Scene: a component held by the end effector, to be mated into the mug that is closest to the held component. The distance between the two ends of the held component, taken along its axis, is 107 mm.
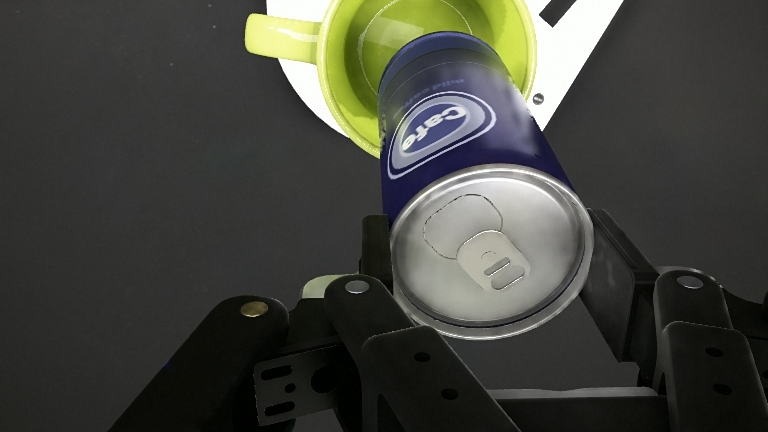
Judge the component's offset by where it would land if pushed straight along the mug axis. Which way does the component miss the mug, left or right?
right

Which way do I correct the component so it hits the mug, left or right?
left

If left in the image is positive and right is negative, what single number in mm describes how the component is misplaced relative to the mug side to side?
-6.2 mm

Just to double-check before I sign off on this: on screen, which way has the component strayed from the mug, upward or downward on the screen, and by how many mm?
Downward, 12.8 mm

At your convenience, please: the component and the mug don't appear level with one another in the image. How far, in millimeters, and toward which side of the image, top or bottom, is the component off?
Toward the bottom, 12.8 mm

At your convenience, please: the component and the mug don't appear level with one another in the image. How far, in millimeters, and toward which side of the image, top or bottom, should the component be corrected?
Toward the top, 12.8 mm

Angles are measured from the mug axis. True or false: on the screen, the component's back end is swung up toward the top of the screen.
False

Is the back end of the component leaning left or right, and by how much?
Right, 3°

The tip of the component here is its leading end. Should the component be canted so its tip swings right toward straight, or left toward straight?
Right
